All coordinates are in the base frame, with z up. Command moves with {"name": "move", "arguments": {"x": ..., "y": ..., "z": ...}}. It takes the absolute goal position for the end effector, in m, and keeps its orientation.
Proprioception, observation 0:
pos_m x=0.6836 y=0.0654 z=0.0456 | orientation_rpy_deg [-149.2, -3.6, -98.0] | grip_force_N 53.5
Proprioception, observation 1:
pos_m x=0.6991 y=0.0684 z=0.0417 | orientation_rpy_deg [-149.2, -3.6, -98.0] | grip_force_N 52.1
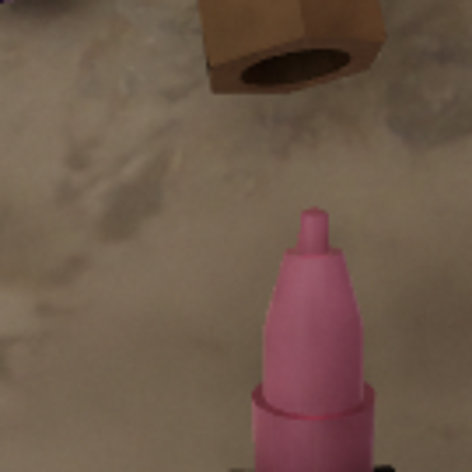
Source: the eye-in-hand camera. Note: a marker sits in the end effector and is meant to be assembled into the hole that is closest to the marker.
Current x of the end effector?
0.6991 m

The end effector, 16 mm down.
{"name": "move", "arguments": {"x": 0.6991, "y": 0.0684, "z": 0.0257}}

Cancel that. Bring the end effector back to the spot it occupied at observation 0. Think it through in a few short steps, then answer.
Now at x=0.6991 y=0.0684 z=0.0417
Move by x=-0.0155 y=-0.0030 z=0.0039
x: 0.6991 - 0.0155 = 0.6836
y: 0.0684 - 0.0030 = 0.0654
z: 0.0417 + 0.0039 = 0.0456
Answer: {"name": "move", "arguments": {"x": 0.6836, "y": 0.0654, "z": 0.0456}}

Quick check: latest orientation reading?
[-149.2, -3.6, -98.0]
